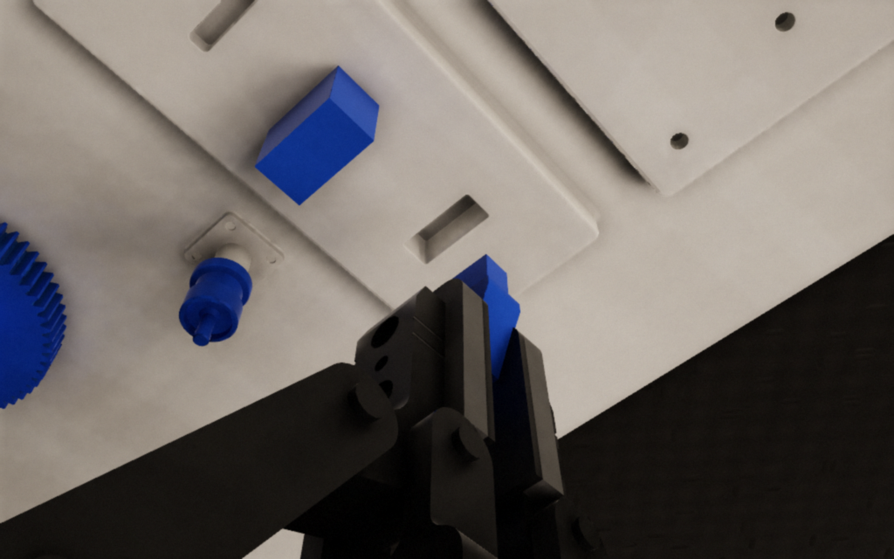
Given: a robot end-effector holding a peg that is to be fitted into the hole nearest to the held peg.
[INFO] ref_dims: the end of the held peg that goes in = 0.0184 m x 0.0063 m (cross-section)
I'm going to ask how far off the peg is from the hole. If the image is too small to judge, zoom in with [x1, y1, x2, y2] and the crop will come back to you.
[370, 140, 580, 350]
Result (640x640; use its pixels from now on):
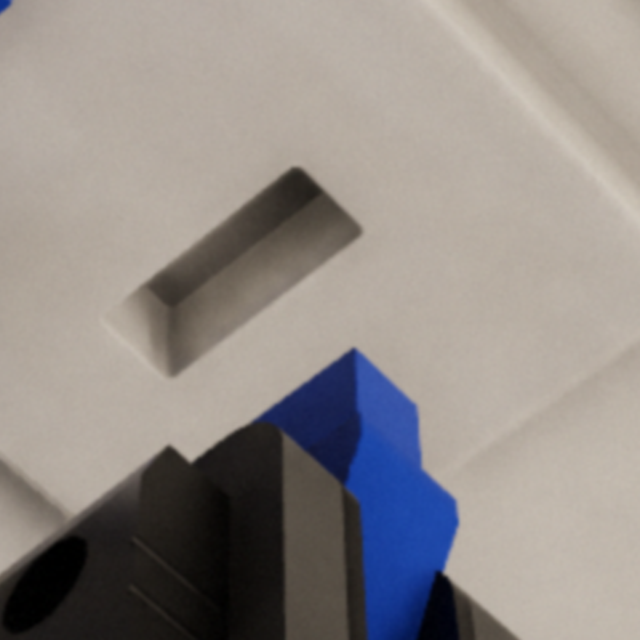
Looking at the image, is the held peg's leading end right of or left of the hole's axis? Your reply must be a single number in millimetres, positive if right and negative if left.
3
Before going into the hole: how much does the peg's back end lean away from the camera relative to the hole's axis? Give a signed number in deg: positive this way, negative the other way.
1
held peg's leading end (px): (278, 454)
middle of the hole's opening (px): (231, 276)
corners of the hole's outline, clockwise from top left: (99, 318), (296, 164), (365, 232), (169, 381)
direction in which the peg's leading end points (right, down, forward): [0.01, -0.58, 0.81]
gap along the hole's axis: 26 mm
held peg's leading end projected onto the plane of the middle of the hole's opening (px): (274, 252)
